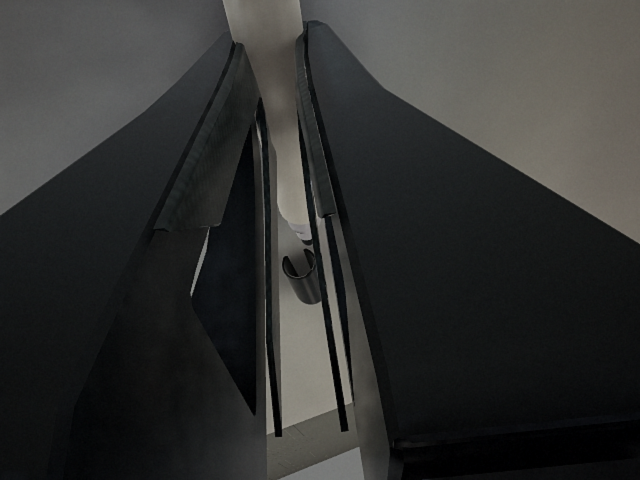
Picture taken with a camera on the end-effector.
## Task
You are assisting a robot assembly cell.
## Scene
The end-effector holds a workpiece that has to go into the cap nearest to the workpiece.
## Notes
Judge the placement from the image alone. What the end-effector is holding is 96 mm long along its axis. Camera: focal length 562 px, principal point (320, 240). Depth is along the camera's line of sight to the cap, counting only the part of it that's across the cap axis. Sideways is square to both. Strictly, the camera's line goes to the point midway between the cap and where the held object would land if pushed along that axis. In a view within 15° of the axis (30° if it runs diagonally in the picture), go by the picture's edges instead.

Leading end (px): (309, 244)
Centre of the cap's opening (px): (298, 262)
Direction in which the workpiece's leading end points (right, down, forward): [0.07, 0.46, 0.88]
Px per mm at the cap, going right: 3.4
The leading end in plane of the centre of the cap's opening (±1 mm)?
No
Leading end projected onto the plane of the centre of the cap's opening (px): (319, 267)
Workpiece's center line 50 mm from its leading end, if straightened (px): (260, 125)
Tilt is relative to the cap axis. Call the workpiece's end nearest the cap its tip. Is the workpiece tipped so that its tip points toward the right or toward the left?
Its tip points toward the left.
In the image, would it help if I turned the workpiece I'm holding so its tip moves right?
Yes
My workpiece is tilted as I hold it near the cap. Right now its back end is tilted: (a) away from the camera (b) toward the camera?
b
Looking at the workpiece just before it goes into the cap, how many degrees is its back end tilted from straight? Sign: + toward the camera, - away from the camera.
+2°
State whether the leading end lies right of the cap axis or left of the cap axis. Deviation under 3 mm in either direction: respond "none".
Right
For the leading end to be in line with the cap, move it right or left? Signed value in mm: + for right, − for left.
-4.8
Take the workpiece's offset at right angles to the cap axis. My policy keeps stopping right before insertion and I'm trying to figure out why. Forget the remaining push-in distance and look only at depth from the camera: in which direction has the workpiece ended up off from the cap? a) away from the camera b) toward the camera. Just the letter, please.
b
